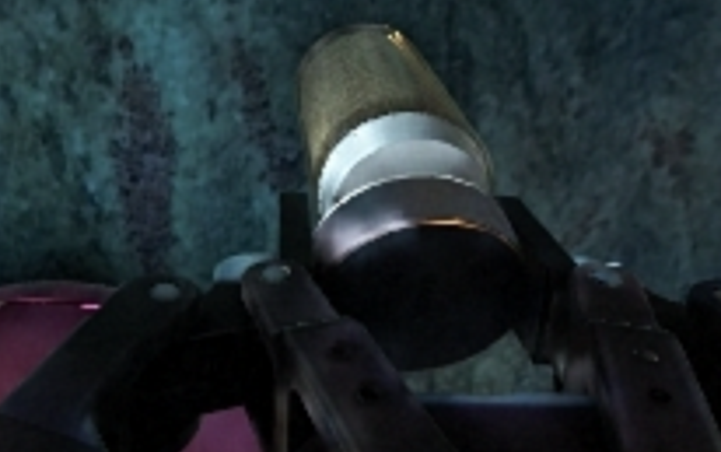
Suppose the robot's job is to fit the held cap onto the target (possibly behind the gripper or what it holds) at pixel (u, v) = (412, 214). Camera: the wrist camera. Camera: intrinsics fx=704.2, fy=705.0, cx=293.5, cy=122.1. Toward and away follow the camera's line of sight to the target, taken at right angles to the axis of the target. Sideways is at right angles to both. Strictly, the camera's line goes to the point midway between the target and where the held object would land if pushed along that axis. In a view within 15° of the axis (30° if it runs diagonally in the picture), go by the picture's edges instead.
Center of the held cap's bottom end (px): [407, 254]
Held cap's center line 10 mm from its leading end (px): [417, 288]
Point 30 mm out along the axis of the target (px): [445, 298]
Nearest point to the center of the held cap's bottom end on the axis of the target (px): [420, 235]
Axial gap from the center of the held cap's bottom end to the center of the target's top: 8.5 mm
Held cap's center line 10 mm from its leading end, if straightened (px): [417, 282]
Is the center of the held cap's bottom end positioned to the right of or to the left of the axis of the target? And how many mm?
4.0 mm left
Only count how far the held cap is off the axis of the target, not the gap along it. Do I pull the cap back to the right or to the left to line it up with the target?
right
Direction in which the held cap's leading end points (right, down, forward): [-0.06, -0.55, 0.83]
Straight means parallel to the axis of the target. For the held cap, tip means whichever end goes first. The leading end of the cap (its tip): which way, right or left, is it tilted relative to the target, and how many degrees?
Right, 3°
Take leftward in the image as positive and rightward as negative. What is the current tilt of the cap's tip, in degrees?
-3°
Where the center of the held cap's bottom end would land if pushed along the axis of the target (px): [400, 233]
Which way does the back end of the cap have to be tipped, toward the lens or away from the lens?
Toward the lens
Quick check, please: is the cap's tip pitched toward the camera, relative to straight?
Yes
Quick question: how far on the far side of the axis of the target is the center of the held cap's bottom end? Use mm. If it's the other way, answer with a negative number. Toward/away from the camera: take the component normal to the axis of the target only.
3.7
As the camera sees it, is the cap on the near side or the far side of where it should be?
the far side
